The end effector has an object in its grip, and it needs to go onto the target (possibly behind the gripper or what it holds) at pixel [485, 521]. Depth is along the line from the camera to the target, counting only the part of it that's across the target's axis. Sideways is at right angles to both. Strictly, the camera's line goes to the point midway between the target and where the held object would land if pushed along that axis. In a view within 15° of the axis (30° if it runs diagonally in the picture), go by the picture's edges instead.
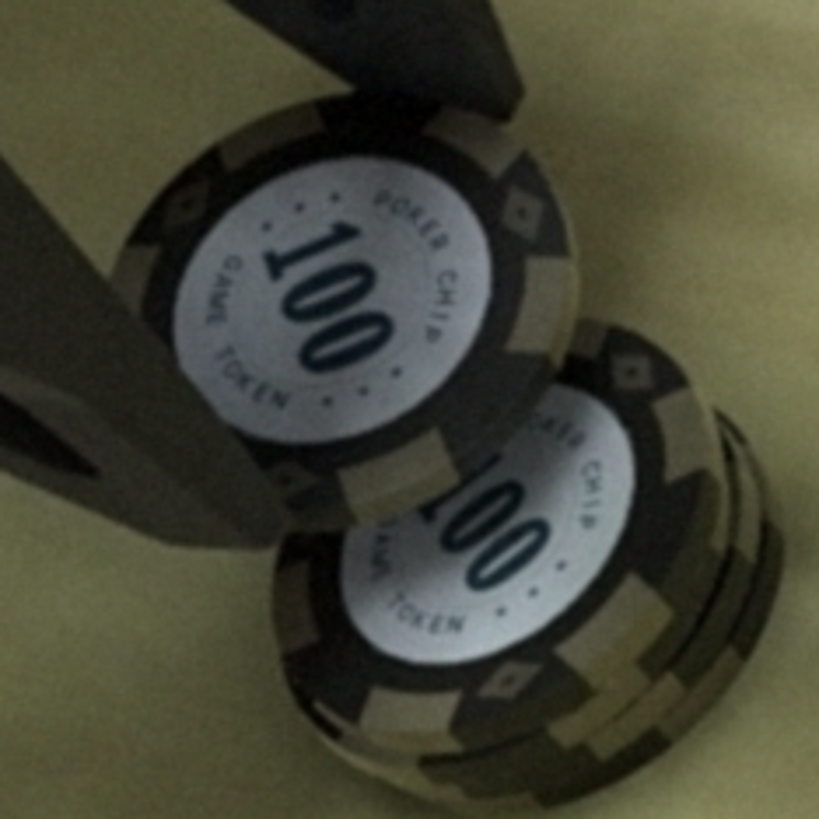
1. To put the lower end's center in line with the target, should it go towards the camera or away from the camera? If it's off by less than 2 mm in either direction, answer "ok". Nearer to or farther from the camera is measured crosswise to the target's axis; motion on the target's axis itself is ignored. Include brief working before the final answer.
Lower end at (343, 319), target at (485, 521)
Gap along the axis ≈ 11.6 mm
Pushed straight on, it lands at (412, 398)
Its miss has a component of 140.2 px away from the camera
Scale that way ≈ 8.37 px/mm
Offset = 140.2 / 8.37 = 16.8 mm
So: Towards
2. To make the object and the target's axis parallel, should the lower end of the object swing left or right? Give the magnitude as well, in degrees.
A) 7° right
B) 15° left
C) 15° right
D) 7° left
A
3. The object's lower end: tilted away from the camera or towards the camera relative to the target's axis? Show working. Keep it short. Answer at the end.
If it were straight, the object would be seen about 48° from end-on
It's seen about 37° from end-on
Its top leans 48 - 37 = 11° towards the camera, so its lower end points away from the camera
So: Away
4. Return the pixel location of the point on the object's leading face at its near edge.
(472, 475)
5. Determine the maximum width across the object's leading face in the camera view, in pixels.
494
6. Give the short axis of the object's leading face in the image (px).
394
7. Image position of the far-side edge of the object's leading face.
(218, 168)
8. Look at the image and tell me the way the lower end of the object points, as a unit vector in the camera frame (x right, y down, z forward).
[0.30, 0.50, 0.81]
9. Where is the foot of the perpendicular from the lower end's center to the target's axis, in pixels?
(415, 441)
